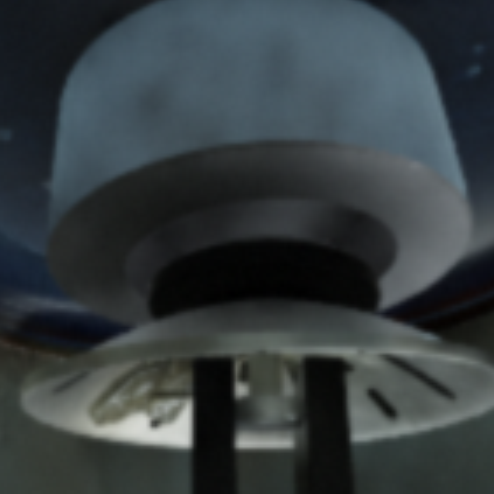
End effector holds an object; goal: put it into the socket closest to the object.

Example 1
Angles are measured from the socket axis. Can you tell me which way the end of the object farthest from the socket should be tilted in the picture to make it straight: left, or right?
Right
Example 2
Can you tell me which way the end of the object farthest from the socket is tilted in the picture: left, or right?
Left
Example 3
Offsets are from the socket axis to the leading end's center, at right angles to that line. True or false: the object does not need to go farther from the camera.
False
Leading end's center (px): x=263, y=275
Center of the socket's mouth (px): x=262, y=269
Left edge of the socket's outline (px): x=128, y=282
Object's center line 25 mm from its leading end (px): x=267, y=410
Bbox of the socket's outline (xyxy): [125, 198, 397, 317]
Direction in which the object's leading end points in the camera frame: [-0.03, -0.93, 0.37]
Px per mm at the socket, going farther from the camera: 2.2
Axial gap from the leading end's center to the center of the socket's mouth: 2.4 mm
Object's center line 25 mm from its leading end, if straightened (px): x=275, y=409
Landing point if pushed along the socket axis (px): x=262, y=263
